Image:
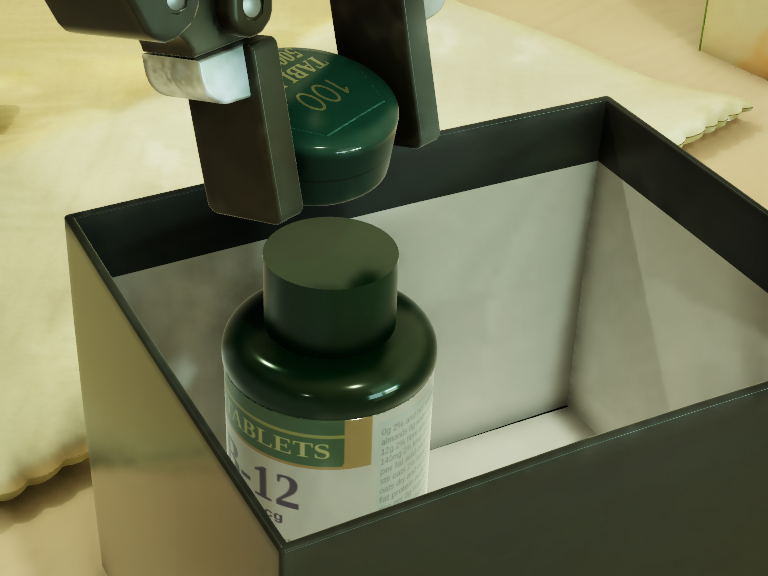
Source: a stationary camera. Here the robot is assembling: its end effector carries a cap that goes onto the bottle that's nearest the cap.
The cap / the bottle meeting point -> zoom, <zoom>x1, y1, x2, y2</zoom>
<zoom>130, 90, 510, 470</zoom>
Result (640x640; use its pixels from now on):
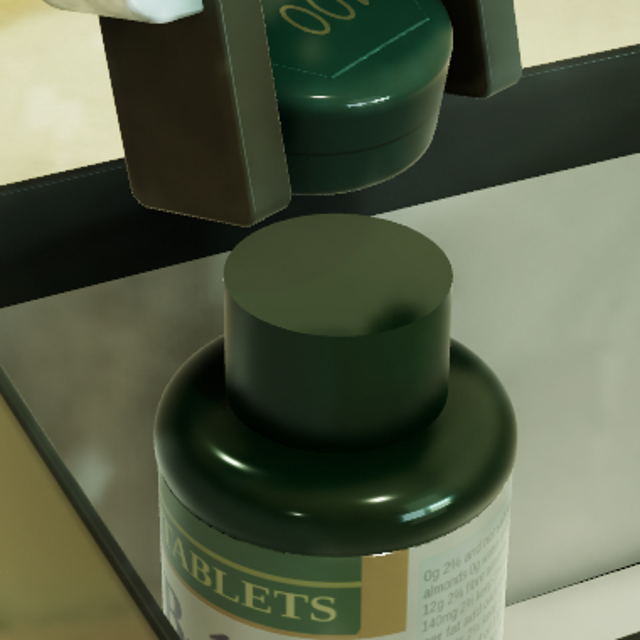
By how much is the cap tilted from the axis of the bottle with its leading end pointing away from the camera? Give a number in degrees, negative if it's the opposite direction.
7
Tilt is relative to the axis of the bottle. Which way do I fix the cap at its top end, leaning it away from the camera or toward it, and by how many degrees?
Away from the camera, 7°
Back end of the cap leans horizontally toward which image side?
Right
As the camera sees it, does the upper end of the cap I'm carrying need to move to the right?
No
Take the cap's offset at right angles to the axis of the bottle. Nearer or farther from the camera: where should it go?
nearer
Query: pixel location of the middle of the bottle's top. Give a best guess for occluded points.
(338, 272)
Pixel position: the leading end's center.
(286, 105)
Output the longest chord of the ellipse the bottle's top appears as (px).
229 px
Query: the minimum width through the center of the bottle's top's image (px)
122 px
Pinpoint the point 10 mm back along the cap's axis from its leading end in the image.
(294, 41)
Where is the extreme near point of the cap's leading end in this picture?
(282, 197)
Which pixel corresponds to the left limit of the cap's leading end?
(134, 89)
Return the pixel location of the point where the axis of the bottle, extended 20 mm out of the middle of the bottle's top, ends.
(339, 142)
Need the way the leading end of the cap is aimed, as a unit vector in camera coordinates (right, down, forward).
[-0.15, 0.75, 0.64]
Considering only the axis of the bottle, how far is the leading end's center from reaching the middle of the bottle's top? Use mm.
23.4 mm
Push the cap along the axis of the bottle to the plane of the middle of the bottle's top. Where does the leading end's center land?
(286, 258)
